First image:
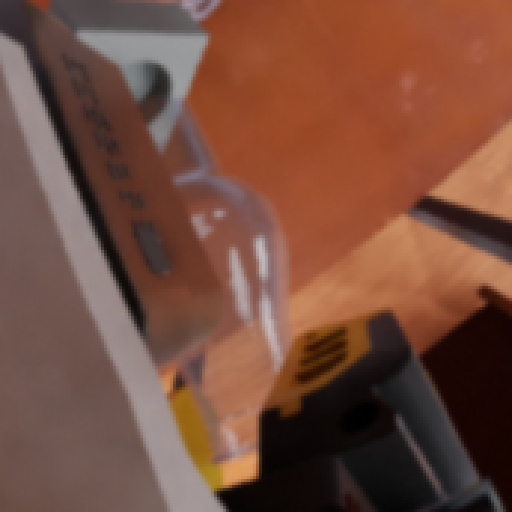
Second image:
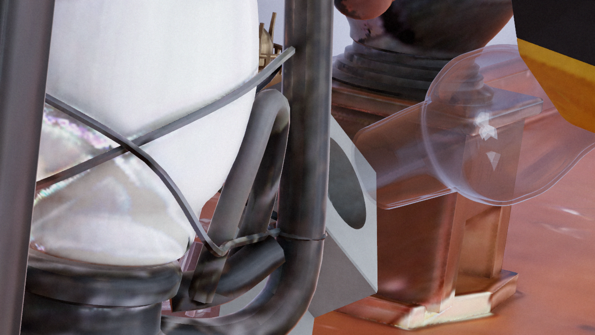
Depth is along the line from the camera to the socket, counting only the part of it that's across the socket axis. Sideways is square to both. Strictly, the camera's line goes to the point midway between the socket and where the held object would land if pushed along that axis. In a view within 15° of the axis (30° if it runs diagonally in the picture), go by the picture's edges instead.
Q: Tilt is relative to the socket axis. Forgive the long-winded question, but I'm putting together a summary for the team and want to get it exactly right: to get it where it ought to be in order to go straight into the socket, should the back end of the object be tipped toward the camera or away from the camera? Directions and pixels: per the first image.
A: Toward

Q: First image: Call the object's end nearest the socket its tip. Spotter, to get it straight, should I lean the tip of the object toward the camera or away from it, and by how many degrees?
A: Away from the camera, 5°

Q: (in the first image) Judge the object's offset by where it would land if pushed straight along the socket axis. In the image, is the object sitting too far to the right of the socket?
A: Yes

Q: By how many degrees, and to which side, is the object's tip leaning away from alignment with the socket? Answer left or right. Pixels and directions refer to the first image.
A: 15 degrees, right
